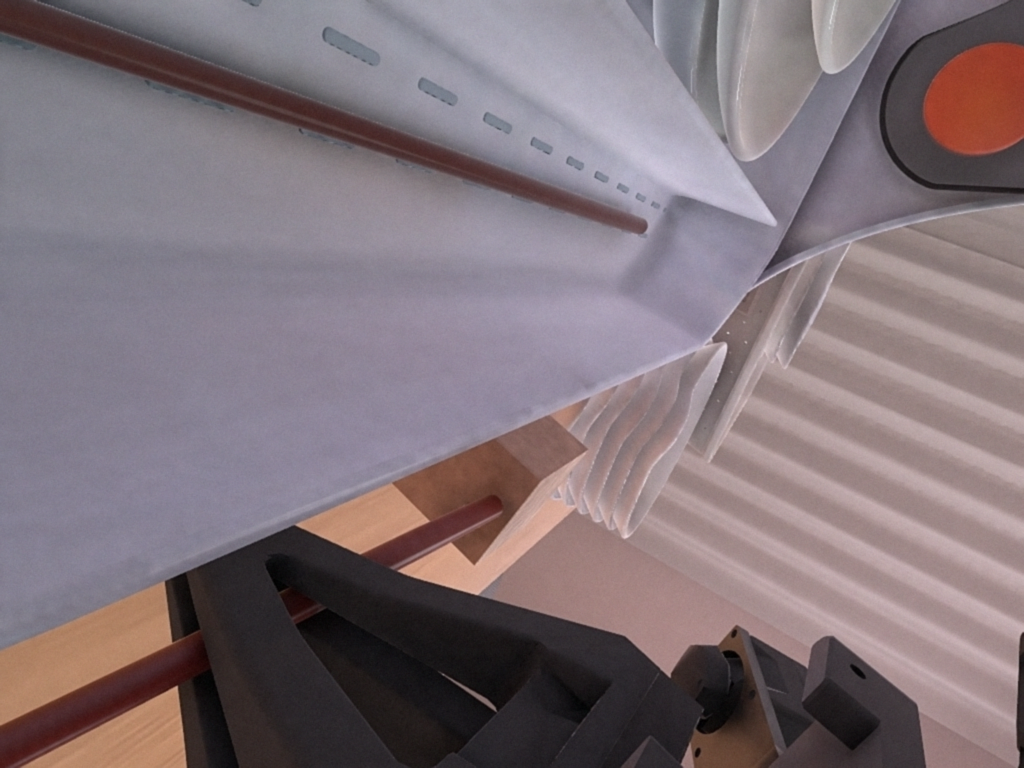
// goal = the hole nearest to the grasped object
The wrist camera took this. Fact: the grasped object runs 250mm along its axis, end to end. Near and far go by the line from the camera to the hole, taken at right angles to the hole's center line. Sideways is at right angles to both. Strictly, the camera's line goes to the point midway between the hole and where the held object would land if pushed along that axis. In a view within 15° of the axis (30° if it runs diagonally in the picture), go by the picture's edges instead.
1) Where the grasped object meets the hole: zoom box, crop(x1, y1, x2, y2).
crop(410, 420, 560, 570)
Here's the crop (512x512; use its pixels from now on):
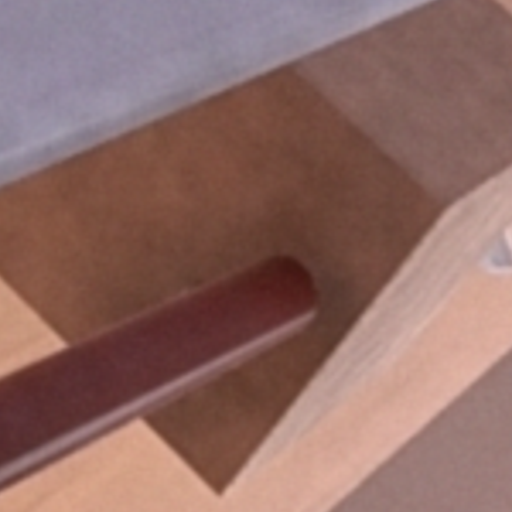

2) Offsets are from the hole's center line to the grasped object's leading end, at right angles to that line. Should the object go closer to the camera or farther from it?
Farther

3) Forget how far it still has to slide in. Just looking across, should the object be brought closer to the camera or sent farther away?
farther away

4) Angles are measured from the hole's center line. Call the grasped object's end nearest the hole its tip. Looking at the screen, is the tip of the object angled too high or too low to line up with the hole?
Too low

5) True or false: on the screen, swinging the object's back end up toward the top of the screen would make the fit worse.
True
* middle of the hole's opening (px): (213, 325)
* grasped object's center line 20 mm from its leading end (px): (149, 359)
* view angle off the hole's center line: 34°
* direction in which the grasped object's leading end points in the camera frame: [0.46, -0.08, 0.89]
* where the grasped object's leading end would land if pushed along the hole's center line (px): (295, 284)
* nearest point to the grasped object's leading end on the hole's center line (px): (199, 334)
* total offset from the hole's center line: 8.9 mm
